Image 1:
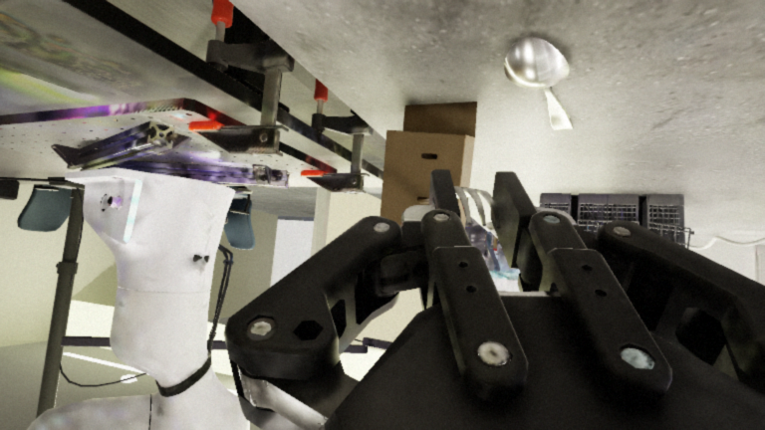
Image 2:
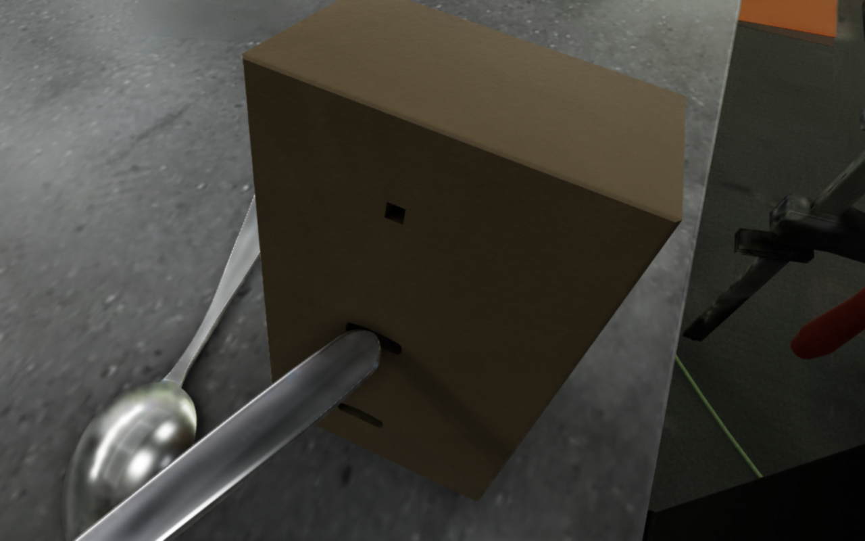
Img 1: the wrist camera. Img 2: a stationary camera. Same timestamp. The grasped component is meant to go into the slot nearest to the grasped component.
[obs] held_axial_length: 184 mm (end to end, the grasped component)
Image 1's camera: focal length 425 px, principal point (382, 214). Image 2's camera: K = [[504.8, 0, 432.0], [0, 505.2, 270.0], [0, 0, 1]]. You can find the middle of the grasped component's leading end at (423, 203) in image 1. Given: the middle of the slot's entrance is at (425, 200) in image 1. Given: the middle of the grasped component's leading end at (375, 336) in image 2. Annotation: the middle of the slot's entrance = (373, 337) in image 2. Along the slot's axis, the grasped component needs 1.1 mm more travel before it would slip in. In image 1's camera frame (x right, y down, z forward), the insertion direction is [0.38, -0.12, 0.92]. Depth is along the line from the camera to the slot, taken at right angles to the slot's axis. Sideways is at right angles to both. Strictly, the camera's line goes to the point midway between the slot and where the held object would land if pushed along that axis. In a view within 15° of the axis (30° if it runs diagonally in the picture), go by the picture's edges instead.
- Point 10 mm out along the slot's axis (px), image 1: (421, 201)
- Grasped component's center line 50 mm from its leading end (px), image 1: (431, 200)
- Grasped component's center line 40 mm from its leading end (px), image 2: (198, 481)
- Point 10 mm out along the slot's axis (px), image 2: (351, 374)
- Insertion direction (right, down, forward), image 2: [0.35, -0.64, 0.68]
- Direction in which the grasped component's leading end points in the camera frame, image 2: [0.70, -0.55, 0.46]
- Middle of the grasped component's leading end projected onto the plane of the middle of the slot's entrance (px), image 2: (377, 332)
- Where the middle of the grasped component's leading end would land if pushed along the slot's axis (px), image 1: (424, 202)
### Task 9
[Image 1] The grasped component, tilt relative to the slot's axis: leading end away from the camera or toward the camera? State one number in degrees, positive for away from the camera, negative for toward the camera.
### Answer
24
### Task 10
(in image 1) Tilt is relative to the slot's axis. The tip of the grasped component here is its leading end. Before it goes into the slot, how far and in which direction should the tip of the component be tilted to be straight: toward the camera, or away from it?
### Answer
24° toward the camera
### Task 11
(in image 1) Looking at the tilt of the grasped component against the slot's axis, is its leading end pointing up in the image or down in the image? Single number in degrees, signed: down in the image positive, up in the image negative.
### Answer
0
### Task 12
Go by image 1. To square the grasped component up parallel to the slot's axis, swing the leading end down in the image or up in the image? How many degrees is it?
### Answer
0°
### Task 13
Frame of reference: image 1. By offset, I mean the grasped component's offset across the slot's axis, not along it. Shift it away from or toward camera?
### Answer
Toward
